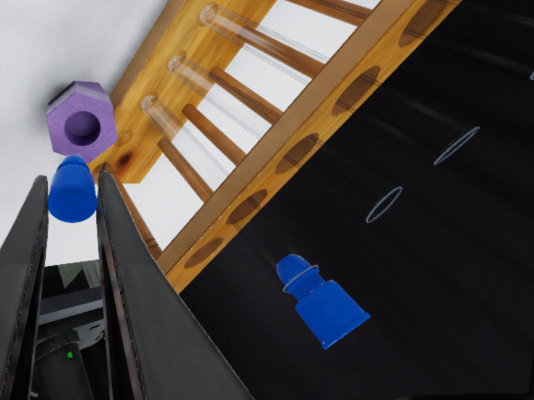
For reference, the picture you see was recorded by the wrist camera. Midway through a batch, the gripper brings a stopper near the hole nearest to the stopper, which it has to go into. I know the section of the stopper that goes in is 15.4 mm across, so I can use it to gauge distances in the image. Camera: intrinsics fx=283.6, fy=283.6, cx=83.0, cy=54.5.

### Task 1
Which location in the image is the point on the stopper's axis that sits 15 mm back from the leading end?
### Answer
(72, 192)

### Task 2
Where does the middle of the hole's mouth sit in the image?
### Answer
(82, 128)

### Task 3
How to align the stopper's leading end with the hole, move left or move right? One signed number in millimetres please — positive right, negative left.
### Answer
4.2

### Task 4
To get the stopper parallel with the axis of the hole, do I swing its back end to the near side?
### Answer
Yes

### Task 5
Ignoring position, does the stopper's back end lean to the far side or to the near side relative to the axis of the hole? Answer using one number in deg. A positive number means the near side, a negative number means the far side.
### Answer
-12

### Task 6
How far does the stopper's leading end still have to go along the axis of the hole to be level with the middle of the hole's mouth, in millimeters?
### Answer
27.3 mm

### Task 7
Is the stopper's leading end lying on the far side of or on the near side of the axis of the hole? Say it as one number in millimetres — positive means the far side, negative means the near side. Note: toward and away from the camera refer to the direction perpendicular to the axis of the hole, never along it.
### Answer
2.6

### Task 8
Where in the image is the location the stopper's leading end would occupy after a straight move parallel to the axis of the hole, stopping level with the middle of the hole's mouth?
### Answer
(73, 133)

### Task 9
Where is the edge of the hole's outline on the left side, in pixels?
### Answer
(63, 129)

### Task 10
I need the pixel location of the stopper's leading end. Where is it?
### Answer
(73, 162)

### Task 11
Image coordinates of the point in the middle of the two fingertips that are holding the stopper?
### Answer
(73, 184)

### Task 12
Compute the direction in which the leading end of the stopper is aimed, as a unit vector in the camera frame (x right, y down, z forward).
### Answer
[-0.02, -0.33, 0.94]

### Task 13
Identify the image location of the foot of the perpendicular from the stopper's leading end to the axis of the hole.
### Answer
(83, 155)
